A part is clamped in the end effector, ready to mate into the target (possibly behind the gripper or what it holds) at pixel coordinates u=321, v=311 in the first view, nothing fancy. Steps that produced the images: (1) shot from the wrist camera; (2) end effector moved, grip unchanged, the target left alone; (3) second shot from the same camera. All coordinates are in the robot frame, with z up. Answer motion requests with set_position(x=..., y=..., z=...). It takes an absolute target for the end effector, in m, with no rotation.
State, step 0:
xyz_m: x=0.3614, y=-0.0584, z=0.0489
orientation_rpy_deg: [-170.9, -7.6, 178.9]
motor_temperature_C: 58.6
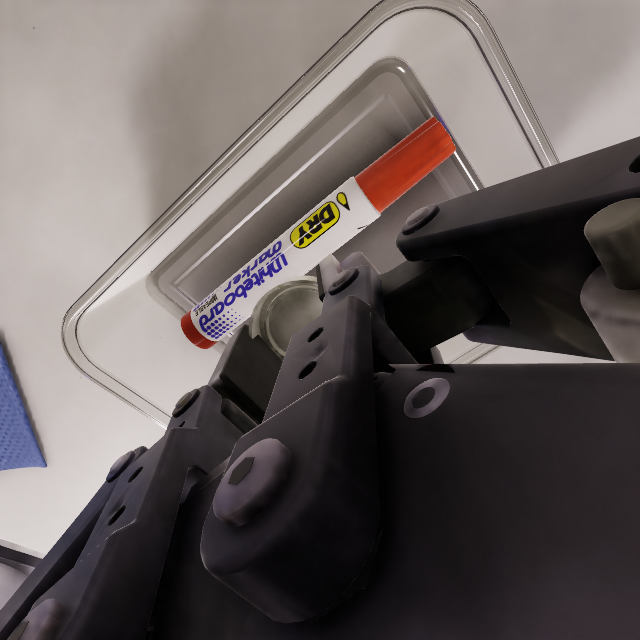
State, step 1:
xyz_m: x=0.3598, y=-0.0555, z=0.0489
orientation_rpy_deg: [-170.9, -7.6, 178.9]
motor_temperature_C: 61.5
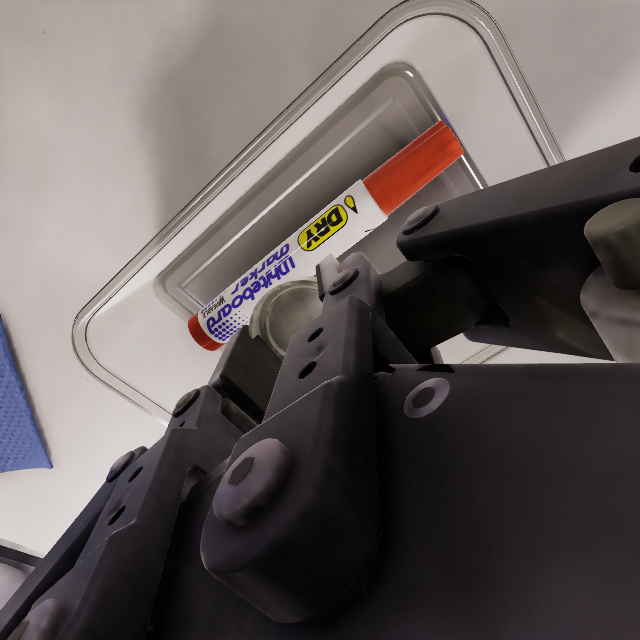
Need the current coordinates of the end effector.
x=0.3598, y=-0.0555, z=0.0489
